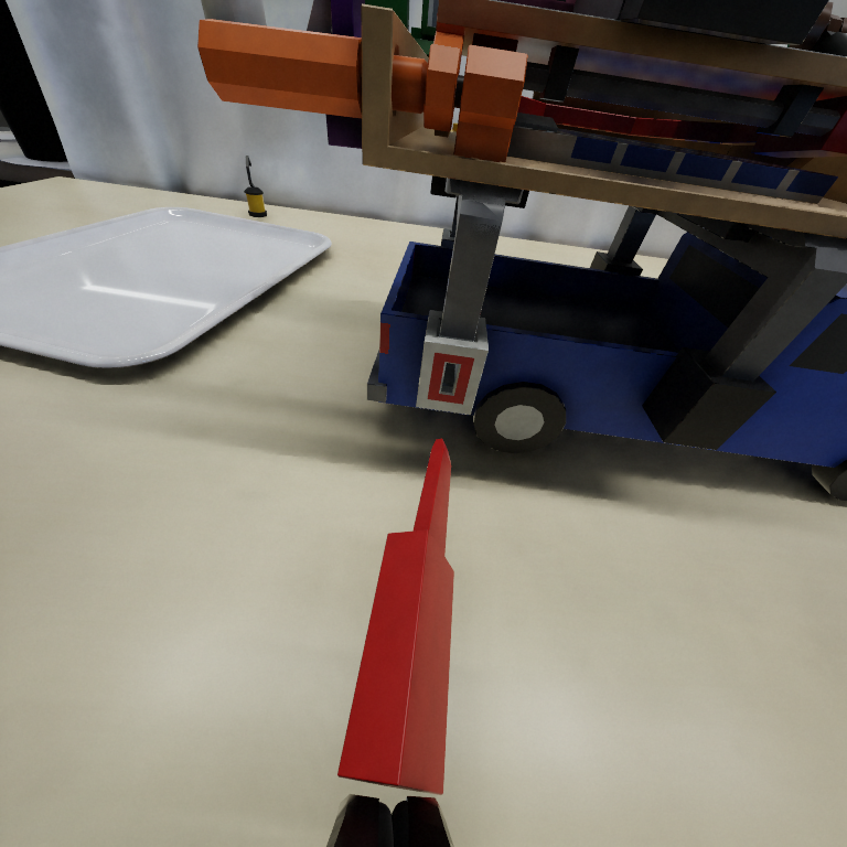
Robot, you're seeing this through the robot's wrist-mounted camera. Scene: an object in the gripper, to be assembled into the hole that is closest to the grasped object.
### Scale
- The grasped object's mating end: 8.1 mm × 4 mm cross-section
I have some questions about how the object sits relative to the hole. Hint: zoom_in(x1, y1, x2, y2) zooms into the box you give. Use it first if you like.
zoom_in(310, 320, 560, 570)
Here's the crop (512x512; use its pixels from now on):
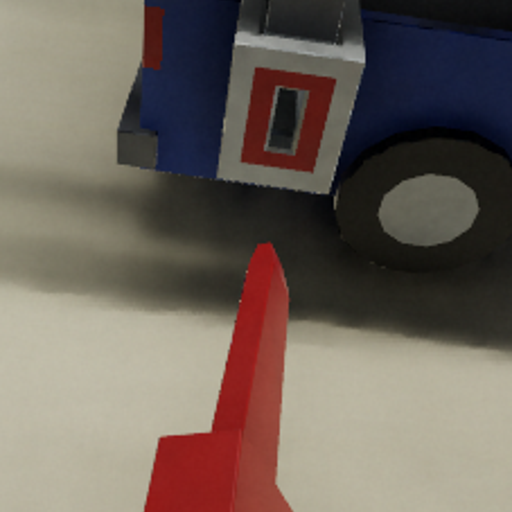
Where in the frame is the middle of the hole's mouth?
[286, 122]
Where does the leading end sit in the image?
[270, 256]
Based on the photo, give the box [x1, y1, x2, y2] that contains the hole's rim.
[266, 88, 306, 154]
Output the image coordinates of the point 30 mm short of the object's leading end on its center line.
[252, 440]
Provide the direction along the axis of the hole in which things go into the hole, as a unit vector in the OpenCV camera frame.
[0.10, -0.67, 0.73]
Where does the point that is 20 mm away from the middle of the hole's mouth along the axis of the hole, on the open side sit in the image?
[279, 196]
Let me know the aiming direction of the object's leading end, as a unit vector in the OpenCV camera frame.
[0.11, -0.67, 0.73]
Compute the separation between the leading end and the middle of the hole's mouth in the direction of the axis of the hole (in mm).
31.5 mm
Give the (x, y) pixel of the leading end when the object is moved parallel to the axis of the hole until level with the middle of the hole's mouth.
[282, 130]
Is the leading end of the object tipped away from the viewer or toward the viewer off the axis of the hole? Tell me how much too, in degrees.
away, 0.1°
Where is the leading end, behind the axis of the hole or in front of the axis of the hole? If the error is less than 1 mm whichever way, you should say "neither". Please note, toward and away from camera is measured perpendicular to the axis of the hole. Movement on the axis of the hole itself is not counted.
behind
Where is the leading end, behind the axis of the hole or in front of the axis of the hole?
behind
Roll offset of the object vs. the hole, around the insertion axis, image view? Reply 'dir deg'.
ccw 26.5
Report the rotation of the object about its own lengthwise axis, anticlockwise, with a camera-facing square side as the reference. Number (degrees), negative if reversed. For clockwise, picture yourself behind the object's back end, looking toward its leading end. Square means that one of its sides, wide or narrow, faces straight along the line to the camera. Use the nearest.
21.9
